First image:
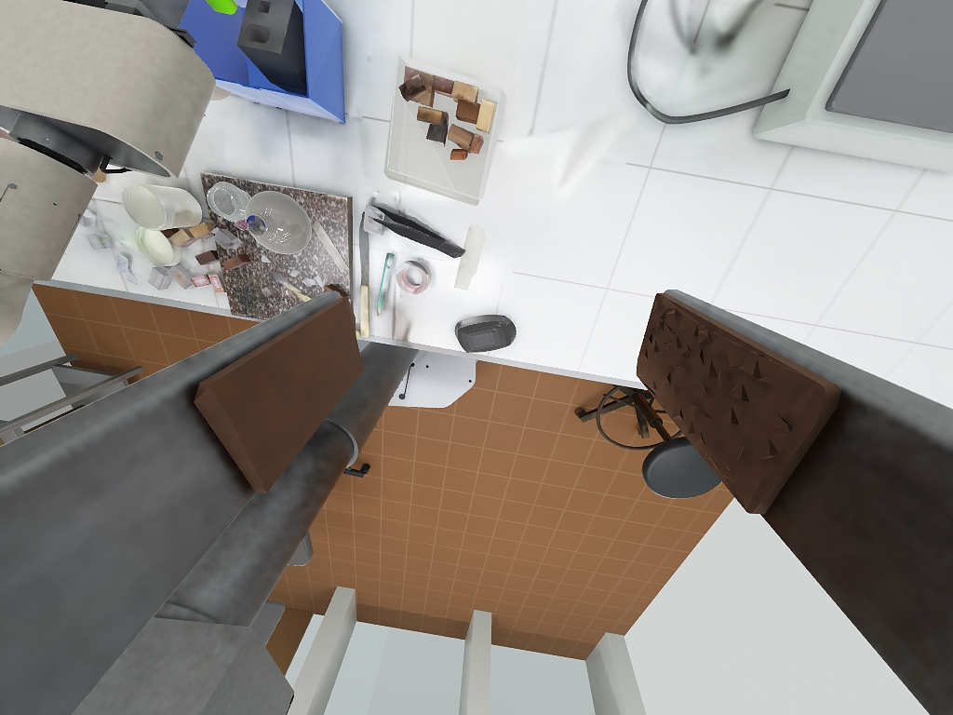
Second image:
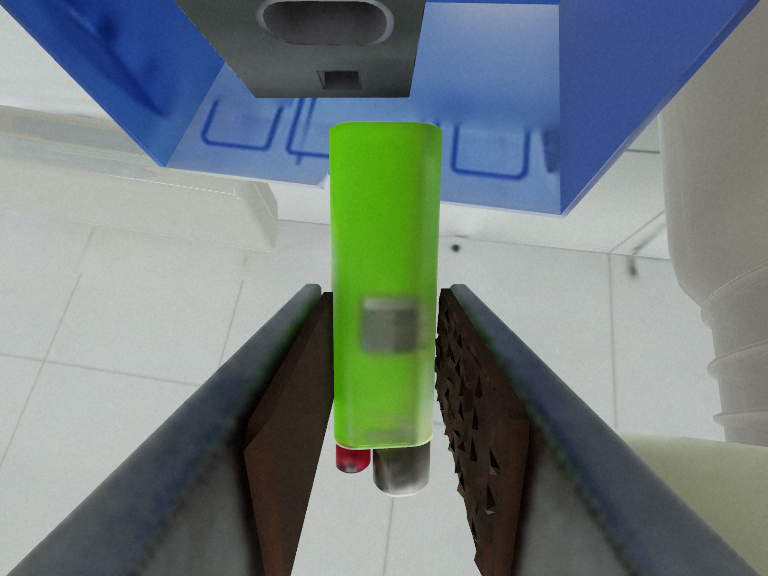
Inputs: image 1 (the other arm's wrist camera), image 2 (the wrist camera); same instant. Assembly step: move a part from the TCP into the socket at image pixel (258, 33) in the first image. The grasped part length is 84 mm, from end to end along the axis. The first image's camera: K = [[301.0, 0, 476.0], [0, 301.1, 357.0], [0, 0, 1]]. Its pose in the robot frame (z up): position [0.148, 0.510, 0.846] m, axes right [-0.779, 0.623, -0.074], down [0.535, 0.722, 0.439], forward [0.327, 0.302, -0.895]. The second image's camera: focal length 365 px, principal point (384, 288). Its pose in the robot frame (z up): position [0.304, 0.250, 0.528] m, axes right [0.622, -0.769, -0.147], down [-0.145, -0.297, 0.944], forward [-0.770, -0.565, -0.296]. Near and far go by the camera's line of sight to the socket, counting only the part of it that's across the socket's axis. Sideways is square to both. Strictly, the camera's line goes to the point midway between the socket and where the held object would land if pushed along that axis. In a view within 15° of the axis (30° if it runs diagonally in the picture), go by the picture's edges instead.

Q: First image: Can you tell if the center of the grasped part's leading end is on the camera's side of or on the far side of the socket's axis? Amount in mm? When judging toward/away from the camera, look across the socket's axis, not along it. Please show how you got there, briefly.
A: The first image: leading end at (226, 7), socket at (258, 33)
The second image: leading end at (385, 126), socket at (326, 24)
Let g be the gap along the axis, d the offset away from the first image's camera, and s the offset to the right in the first image
s ≈ -7.5 mm
In the first image it looks 23.5 mm out along the axis: 0.82 g + 0.57 d + 0.01 s = 23.5
In the second image it looks 12.6 mm across the axis (right is positive): 0.9 d - 0.44 s = 12.6
Solving: g = 21.6 mm, d = 10.3 mm
Answer: Far side, 10.3 mm
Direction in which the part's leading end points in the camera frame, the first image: [0.11, -0.02, 0.99]
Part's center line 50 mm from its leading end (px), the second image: (385, 345)
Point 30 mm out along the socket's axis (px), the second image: (329, 166)
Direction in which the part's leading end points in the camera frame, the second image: [0.00, -0.99, -0.11]
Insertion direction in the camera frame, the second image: [0.00, -0.99, -0.10]
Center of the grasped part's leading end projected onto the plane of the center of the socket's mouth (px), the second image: (385, 23)
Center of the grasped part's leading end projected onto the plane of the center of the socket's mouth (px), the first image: (246, 31)

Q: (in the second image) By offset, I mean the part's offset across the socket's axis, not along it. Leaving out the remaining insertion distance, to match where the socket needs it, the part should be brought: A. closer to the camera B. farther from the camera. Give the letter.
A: B

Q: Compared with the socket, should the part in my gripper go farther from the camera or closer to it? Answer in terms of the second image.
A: It should go farther from the camera.
